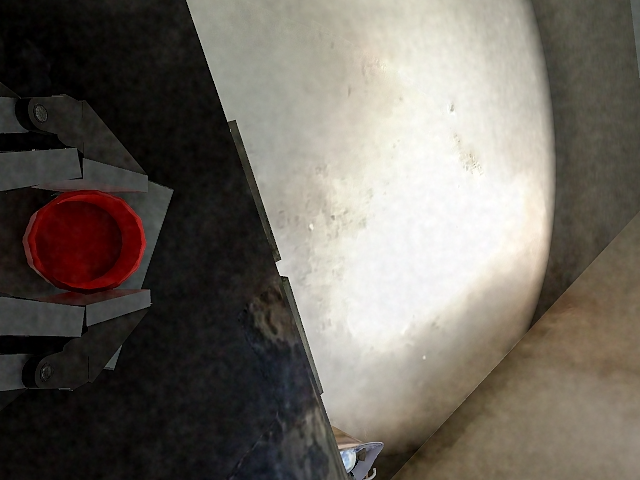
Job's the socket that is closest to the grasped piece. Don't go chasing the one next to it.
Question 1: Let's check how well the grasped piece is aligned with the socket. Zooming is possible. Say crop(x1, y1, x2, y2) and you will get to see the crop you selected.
crop(0, 90, 200, 290)
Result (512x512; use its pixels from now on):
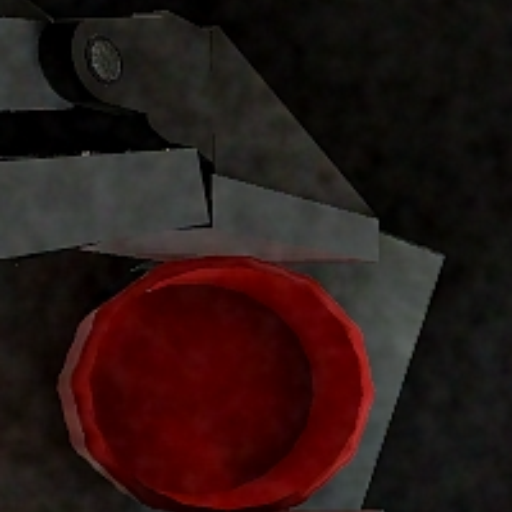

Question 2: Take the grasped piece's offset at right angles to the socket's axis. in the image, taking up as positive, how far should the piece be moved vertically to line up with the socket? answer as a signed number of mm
+2.7 mm

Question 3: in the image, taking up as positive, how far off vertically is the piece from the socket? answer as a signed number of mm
-2.7 mm

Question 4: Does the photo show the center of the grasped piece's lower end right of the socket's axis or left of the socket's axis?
left

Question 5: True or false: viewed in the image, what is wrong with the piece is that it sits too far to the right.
False
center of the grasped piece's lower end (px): (199, 390)
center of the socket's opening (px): (209, 372)
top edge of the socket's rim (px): (209, 252)
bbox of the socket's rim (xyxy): [64, 253, 336, 492]
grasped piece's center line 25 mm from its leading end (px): (232, 389)
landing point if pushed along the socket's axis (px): (196, 390)
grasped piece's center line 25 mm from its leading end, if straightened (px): (232, 390)
